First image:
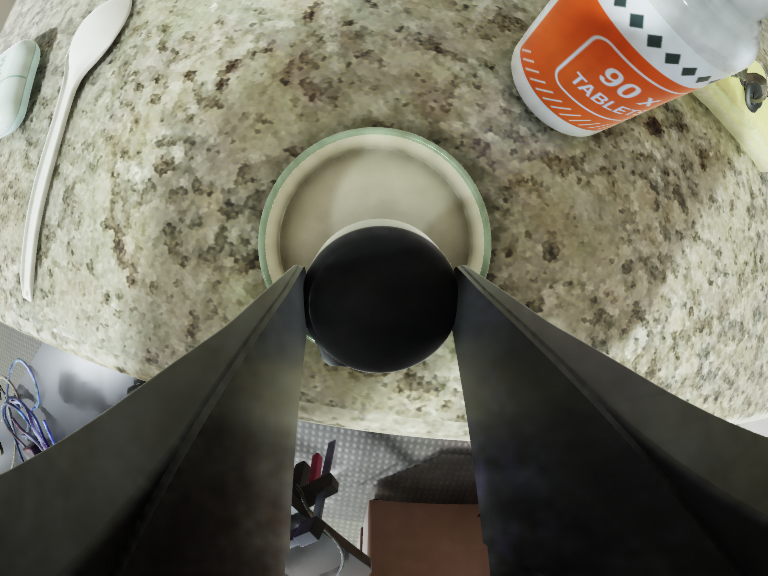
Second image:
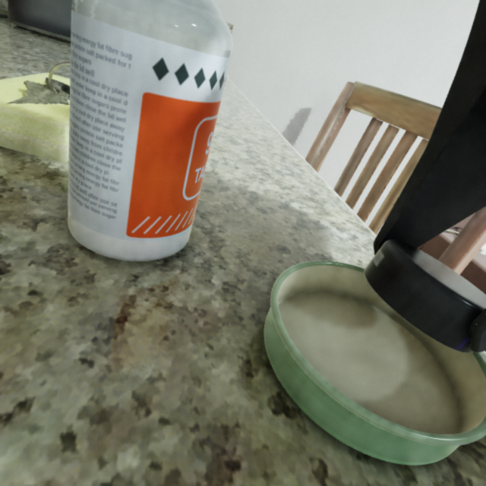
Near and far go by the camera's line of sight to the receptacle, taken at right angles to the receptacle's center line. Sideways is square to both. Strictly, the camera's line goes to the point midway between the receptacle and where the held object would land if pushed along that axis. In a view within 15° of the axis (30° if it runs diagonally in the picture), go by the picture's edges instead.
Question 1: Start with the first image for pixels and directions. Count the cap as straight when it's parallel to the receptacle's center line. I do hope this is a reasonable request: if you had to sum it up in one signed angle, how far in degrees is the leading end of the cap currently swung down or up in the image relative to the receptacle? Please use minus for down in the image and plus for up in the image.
+13°

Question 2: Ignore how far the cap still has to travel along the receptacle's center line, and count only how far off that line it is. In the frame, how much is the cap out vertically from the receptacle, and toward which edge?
12.9 mm, toward the bottom edge

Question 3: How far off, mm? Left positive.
-1.3 mm

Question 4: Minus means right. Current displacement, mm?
-1.3 mm

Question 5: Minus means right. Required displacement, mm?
1.3 mm
